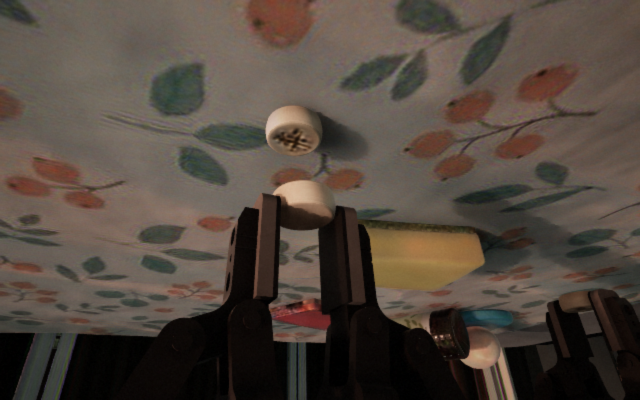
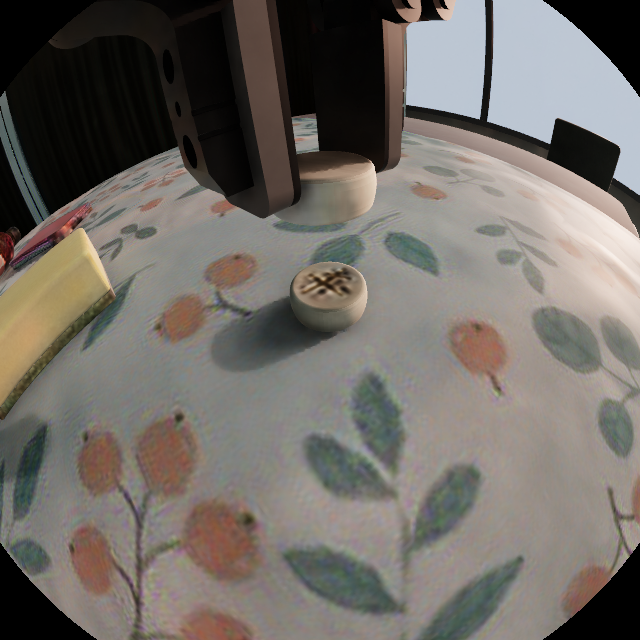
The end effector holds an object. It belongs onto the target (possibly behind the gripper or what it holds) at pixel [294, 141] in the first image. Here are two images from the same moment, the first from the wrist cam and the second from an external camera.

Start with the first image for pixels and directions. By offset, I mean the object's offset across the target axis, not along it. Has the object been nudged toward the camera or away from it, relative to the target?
Toward it
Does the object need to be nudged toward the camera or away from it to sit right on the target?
Away from it
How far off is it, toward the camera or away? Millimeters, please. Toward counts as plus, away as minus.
+1.8 mm
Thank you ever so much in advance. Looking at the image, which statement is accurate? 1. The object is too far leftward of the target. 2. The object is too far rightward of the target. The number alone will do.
2
